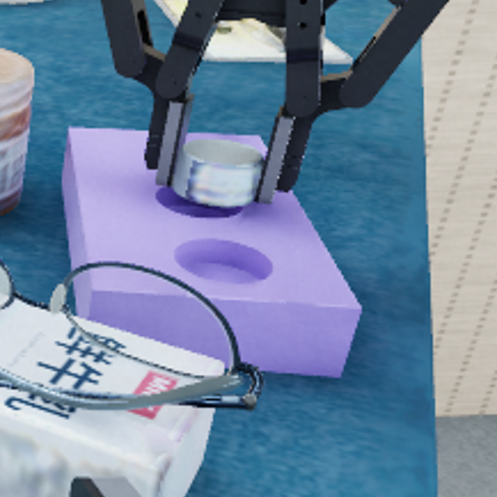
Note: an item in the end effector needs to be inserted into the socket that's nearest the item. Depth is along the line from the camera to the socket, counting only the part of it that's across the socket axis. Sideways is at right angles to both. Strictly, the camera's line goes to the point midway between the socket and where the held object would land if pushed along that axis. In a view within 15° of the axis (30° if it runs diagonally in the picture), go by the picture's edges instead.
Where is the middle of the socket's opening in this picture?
(199, 200)

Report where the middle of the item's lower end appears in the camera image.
(213, 191)

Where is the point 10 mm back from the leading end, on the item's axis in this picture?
(218, 169)

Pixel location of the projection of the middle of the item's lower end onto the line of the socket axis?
(200, 192)

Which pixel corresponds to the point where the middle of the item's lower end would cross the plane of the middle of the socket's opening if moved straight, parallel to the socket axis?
(212, 198)

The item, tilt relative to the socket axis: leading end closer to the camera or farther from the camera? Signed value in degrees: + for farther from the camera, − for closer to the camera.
-2

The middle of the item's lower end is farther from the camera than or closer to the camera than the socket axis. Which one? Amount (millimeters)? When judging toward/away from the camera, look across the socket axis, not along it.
Can't tell exactly from this view: probably between 1.0 mm farther and 12.0 mm farther. I'd look again from closer, or from another side.
